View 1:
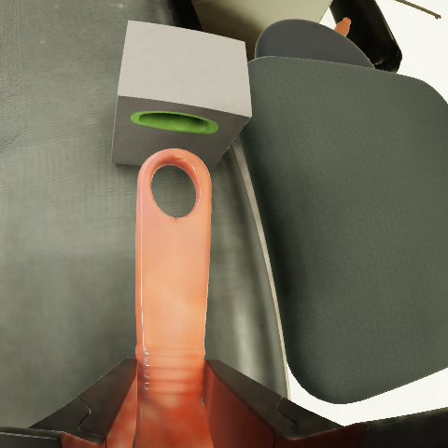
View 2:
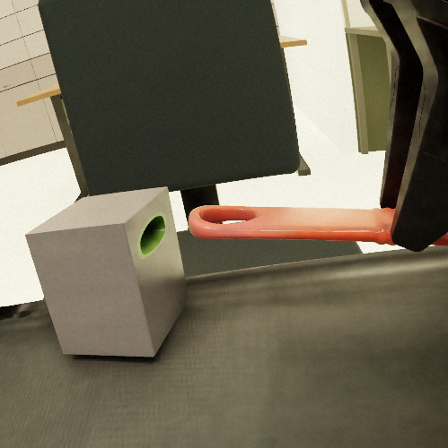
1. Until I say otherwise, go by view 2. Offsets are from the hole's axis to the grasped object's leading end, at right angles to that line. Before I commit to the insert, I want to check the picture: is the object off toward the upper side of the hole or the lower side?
It's off toward the upper side in the picture.
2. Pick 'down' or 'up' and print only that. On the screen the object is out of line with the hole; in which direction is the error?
up
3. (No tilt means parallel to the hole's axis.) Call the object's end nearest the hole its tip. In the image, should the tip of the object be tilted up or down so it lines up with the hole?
down
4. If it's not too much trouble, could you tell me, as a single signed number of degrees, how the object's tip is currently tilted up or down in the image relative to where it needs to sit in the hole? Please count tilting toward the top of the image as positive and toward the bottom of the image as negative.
+3°
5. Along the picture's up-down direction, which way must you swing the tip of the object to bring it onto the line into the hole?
Downward
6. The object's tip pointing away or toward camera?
toward
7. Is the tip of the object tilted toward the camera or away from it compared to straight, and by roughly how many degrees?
Toward the camera, 5°
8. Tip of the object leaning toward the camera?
Yes
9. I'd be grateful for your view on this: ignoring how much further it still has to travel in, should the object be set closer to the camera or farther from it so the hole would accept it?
farther
